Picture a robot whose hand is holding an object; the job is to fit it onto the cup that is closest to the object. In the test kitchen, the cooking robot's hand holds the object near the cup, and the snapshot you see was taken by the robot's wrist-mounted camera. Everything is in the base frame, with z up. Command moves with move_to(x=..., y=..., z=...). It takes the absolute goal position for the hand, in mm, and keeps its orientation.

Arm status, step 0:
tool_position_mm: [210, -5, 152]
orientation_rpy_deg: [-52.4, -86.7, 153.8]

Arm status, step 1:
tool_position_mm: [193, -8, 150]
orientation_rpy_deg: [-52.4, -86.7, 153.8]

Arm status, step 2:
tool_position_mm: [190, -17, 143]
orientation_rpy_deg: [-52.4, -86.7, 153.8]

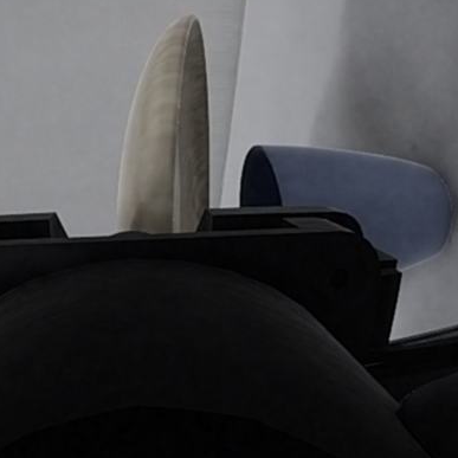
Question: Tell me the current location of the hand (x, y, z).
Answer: [190, -17, 143]
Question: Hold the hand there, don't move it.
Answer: move_to(x=190, y=-17, z=143)
